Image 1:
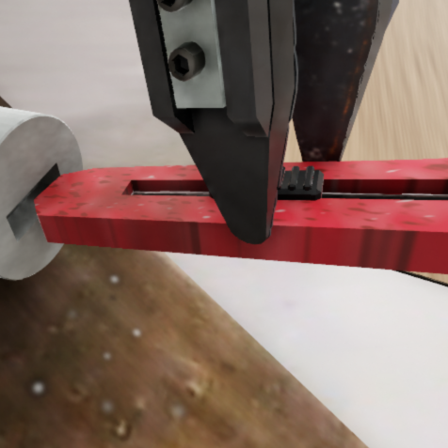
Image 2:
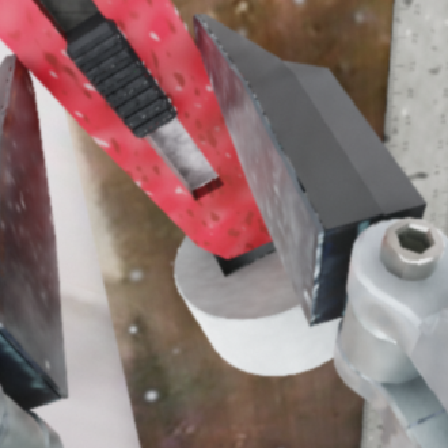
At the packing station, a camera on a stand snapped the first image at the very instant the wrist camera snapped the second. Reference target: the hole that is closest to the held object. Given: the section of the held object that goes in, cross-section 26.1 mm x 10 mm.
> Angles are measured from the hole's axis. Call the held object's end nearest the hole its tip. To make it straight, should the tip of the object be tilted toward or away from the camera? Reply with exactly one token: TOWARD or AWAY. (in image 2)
TOWARD

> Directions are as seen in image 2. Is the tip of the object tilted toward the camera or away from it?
away

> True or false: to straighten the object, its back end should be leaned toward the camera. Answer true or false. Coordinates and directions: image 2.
false

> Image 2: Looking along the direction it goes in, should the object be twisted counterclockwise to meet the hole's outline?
Yes.

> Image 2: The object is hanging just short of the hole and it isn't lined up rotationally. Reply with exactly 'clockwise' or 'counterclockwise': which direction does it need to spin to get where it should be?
counterclockwise

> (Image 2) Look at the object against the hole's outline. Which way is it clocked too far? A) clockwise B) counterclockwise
A

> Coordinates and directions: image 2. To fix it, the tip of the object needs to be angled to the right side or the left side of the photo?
It needs to be angled to the left side.
